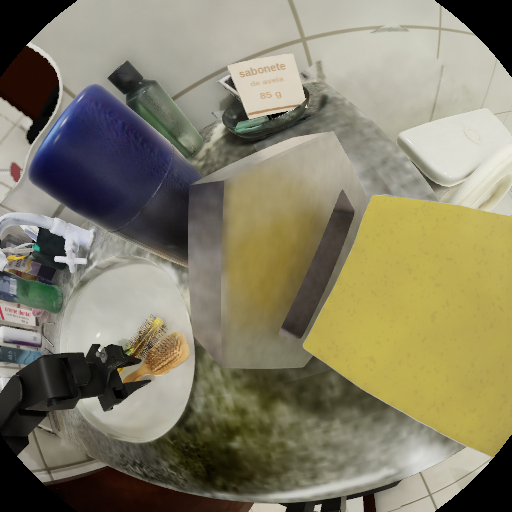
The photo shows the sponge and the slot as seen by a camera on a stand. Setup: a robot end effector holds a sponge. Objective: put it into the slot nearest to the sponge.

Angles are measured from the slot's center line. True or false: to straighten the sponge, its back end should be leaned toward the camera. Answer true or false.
false
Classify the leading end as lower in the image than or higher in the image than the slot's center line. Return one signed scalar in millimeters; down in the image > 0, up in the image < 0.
1
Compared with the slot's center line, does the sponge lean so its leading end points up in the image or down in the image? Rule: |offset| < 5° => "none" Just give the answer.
none
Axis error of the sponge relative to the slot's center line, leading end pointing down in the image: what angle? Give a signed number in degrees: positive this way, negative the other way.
-2
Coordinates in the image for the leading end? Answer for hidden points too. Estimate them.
(349, 274)
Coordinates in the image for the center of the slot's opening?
(324, 265)
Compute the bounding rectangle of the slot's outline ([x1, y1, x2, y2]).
[277, 186, 355, 339]
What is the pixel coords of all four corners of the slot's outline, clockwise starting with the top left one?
(341, 186), (355, 211), (301, 339), (277, 334)
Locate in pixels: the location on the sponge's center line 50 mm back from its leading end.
(464, 314)
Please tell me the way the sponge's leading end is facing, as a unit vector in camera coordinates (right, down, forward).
[-0.55, -0.23, 0.80]
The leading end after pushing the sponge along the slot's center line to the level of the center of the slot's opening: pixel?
(323, 266)
